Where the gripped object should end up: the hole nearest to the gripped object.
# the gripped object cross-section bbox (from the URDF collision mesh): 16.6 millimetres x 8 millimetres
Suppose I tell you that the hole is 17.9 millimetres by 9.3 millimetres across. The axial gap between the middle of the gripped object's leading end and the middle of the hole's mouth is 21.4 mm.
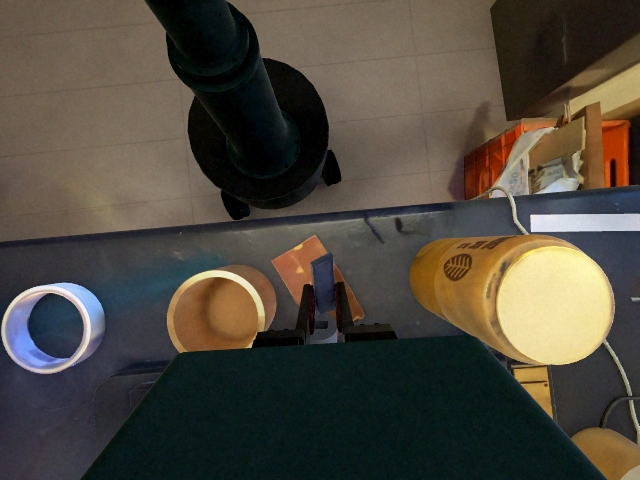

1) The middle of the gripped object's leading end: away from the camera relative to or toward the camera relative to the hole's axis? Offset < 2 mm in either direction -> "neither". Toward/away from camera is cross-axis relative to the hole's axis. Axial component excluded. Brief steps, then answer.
Leading end at (326,310), hole at (317,324)
Gap along the axis ≈ 21.4 mm
Pushed straight in, it lands at (325,329)
Its miss has a component of 4.0 px toward the camera
Scale that way ≈ 0.86 px/mm
Offset = 4.0 / 0.86 = 4.7 mm
Answer: toward
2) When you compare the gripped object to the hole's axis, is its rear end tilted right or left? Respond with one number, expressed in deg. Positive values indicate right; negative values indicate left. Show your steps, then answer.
Leading end at (326,310)
50 mm back along its center line: (321,259)
If it were straight, that would be at (327,258)
The difference has a component of 5.3 px left
At about 1.34 px/mm, that's 5.3 / 1.34 = 4.0 mm
Its rear end leans asin(4.0 / 50) = 5° that way, so its leading end points right
Answer: -5
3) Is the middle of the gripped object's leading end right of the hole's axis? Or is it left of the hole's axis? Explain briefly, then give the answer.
Leading end at (326,310), hole at (317,324)
Gap along the axis ≈ 21.4 mm
Pushed straight in, it lands at (325,329)
Its miss has a component of 7.9 px right
Scale that way ≈ 1.13 px/mm
Offset = 7.9 / 1.13 = 7.0 mm
Answer: right
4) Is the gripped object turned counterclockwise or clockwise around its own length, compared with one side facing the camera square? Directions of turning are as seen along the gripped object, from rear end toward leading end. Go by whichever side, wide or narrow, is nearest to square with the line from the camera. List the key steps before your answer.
Across its leading end, its midline runs from (316,313) to (335,307)
Square to the camera, that would run from (316,311) to (336,309)
So it's rolled about 17° counterclockwise
Answer: counterclockwise
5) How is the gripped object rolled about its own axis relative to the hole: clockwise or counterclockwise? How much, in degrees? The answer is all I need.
counterclockwise, 19°
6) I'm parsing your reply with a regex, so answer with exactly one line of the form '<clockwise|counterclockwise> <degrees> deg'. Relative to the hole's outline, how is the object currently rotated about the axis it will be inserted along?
counterclockwise 19 deg
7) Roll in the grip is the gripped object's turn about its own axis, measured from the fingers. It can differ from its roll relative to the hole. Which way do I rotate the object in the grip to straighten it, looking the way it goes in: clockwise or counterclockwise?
clockwise
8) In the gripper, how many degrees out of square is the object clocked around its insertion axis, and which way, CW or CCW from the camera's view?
19° CCW
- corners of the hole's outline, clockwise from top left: (308,321), (327,321), (328,328), (307,328)
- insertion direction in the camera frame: [0.00, 0.90, 0.44]
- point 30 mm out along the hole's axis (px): (317,298)
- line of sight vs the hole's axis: 45°
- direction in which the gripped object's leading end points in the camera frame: [0.08, 0.89, 0.45]
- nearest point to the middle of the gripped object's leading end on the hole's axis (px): (317,306)
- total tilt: 5°
